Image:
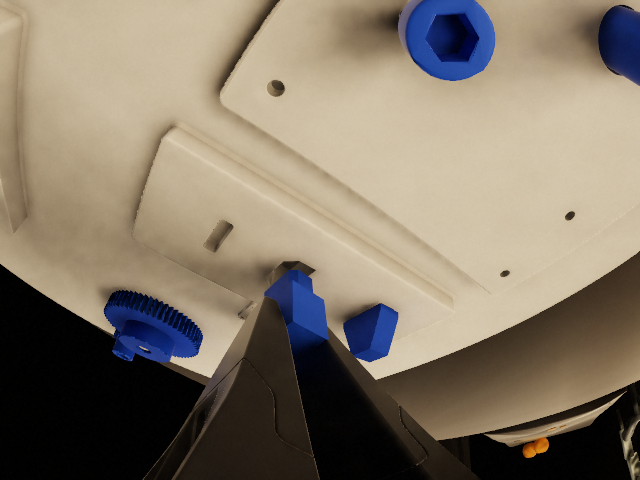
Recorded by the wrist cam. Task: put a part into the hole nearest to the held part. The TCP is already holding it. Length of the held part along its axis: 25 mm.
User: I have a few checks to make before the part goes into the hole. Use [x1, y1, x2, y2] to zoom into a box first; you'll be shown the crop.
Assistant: [220, 250, 340, 370]
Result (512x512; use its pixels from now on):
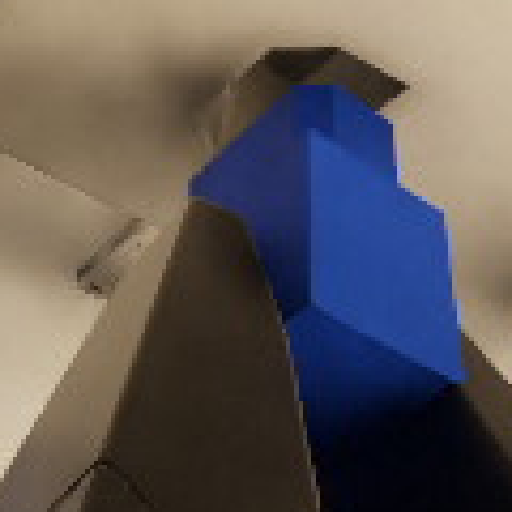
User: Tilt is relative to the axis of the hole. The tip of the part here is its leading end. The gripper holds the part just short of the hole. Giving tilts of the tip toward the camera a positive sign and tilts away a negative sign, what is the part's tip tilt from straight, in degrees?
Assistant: -14°
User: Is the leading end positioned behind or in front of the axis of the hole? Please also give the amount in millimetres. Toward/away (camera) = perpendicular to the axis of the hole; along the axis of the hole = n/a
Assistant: Behind, 0.2 mm
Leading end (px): (281, 160)
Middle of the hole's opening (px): (289, 112)
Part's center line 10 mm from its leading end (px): (279, 254)
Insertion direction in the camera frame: [0.09, -0.72, 0.69]
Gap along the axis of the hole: 4.4 mm
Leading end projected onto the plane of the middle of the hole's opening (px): (290, 114)
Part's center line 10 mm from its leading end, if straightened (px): (259, 272)
